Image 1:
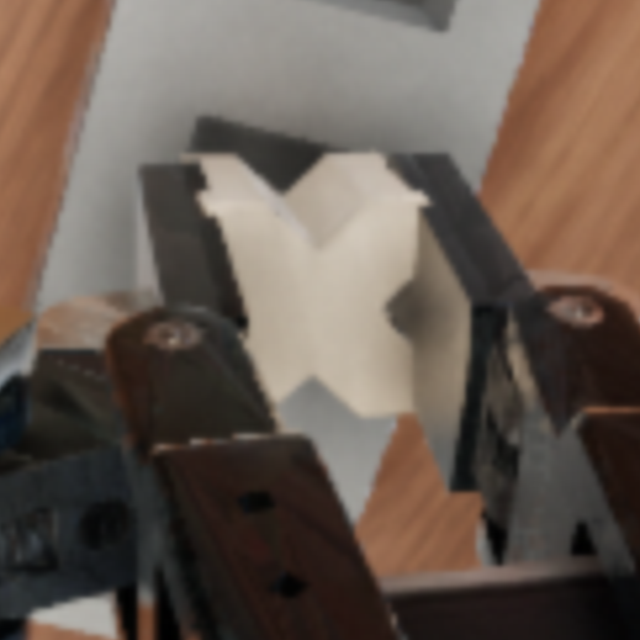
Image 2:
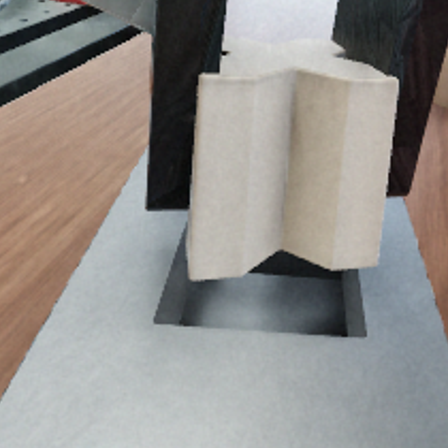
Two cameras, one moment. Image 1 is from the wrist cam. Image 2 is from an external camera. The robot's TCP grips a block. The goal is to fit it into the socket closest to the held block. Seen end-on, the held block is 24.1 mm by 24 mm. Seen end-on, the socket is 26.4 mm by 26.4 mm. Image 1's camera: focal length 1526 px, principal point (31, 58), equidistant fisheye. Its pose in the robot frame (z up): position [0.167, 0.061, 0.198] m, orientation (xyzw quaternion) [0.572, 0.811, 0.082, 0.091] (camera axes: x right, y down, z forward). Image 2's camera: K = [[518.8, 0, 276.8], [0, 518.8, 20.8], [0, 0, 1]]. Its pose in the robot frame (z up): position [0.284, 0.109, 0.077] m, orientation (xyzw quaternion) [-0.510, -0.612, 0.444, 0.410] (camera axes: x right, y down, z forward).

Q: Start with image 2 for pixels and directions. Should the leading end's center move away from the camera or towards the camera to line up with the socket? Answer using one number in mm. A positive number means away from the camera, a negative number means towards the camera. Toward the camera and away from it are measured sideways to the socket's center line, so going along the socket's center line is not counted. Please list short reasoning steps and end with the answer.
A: Image 2: leading end at (269, 222), socket at (266, 256)
Image 1: leading end at (278, 252), socket at (271, 239)
Let g be the gap along the axis, d the offset away from image 2's camera, and s the offset to the right in image 2
s ≈ 0.1 mm
In image 2 it looks 4.4 mm out along the axis: 0.77 g + 0.64 d = 4.4
In image 1 it looks 1.6 mm out along the axis: 0.36 g - 0.81 d + 0.45 s = 1.6
Solving: g = 5.3 mm, d = 0.5 mm
So: -0.5
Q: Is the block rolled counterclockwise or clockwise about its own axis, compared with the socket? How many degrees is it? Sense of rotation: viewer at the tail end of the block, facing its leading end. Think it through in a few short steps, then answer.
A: Across its leading end, its midline runs from (184, 226) to (347, 219)
Matched to the socket, that would run from (186, 214) to (352, 230)
So it's rolled about 15° counterclockwise
So: Counterclockwise, 15°
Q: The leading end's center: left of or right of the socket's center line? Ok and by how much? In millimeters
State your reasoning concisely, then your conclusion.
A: Leading end at (269, 222), socket at (266, 256)
Gap along the axis ≈ 5.4 mm
Pushed straight in, it lands at (267, 254)
Its miss has a component of 0.7 px right
Scale that way ≈ 6.83 px/mm
Offset = 0.7 / 6.83 = 0.1 mm
So: Right, 0.1 mm
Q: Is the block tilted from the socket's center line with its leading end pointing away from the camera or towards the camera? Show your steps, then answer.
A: Leading end at (269, 222)
20 mm back along its center line: (280, 88)
If it were straight, that would be at (275, 94)
The difference has a component of 6.8 px away from the camera
At about 2.94 px/mm, that's 6.8 / 2.94 = 2.3 mm
Its tail end leans asin(2.3 / 20) = 7° that way, so its leading end points towards the camera
So: Towards
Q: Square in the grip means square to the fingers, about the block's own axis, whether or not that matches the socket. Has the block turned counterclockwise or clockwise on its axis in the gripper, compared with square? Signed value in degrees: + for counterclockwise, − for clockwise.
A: -1
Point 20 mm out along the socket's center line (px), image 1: (289, 303)
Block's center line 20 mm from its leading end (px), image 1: (307, 300)
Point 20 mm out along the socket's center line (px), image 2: (272, 132)
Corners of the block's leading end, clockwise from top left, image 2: (181, 185), (323, 181), (379, 269), (188, 282)
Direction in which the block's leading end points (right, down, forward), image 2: [-0.08, 0.98, 0.16]
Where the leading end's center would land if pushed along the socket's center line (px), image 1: (273, 236)
